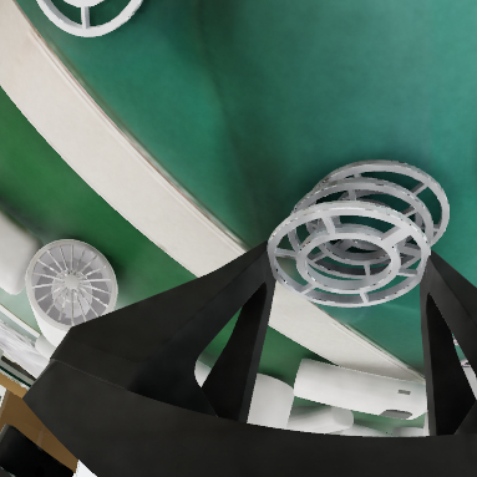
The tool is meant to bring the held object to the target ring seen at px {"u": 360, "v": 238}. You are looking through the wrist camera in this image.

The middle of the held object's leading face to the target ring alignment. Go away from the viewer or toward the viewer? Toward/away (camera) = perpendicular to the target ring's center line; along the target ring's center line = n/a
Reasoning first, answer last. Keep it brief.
Leading end at [348, 256], target ring at [360, 238]
Gap along the axis ≈ 12.1 mm
Pushed straight on, it lands at [349, 228]
Its miss has a component of 9.6 px toward the viewer
Scale that way ≈ 1.85 px/mm
Offset = 9.6 / 1.85 = 5.2 mm
Answer: away

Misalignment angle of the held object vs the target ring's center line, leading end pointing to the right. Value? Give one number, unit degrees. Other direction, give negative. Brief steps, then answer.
Leading end at [348, 256]
10 mm back along its center line: [348, 281]
If it were straight, that would be at [347, 281]
The difference has a component of 0.7 px to the right
At about 3.27 px/mm, that's 0.7 / 3.27 = 0.2 mm
Its tail end leans asin(0.2 / 10) = 1° that way, so its leading end points to the left
Answer: -1
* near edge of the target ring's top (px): [362, 182]
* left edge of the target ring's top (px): [287, 235]
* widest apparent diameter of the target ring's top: 146 px
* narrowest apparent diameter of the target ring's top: 96 px
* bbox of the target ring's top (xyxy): [287, 183, 433, 279]
